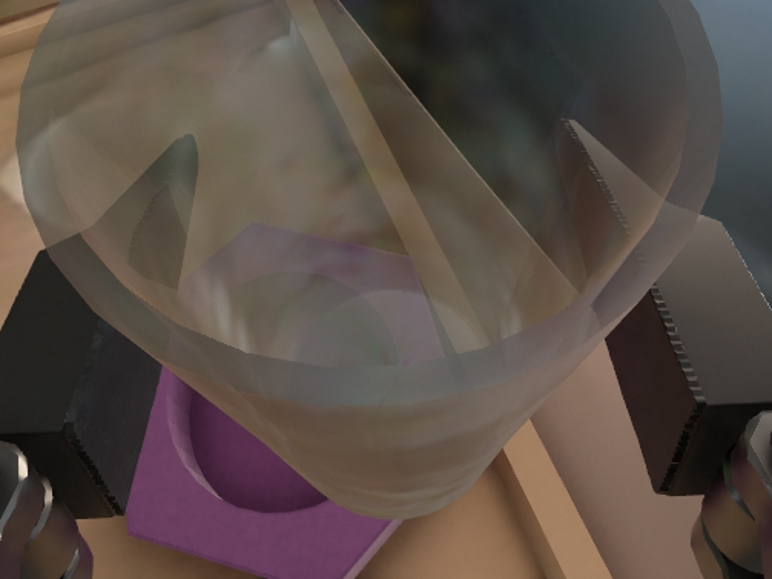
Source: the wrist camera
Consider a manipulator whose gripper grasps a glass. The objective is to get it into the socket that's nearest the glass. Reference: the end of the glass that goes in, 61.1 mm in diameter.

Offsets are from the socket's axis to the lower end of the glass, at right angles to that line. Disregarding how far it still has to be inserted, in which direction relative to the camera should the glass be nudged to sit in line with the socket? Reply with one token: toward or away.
away

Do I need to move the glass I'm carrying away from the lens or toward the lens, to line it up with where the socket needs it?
I need to move it away from the lens.

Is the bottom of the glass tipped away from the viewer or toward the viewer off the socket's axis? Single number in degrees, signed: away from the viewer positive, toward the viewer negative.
1

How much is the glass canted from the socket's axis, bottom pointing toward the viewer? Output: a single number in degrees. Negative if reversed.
-1

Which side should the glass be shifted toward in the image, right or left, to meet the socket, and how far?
Left, 27.2 mm

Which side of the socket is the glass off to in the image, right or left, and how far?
Right, 27.2 mm

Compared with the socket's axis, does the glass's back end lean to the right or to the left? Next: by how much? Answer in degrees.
1° left

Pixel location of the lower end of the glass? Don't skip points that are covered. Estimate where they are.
(391, 393)

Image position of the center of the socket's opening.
(284, 380)

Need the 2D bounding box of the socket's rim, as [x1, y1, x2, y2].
[166, 271, 401, 512]

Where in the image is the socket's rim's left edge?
(167, 418)

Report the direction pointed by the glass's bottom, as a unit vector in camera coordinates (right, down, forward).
[0.04, 0.56, 0.83]

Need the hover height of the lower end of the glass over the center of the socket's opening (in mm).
3.0

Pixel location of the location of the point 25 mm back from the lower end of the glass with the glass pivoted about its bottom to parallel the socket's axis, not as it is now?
(390, 365)

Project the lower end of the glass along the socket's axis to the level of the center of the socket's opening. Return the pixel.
(391, 396)

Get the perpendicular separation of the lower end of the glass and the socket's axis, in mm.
30.1

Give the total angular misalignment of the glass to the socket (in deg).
1
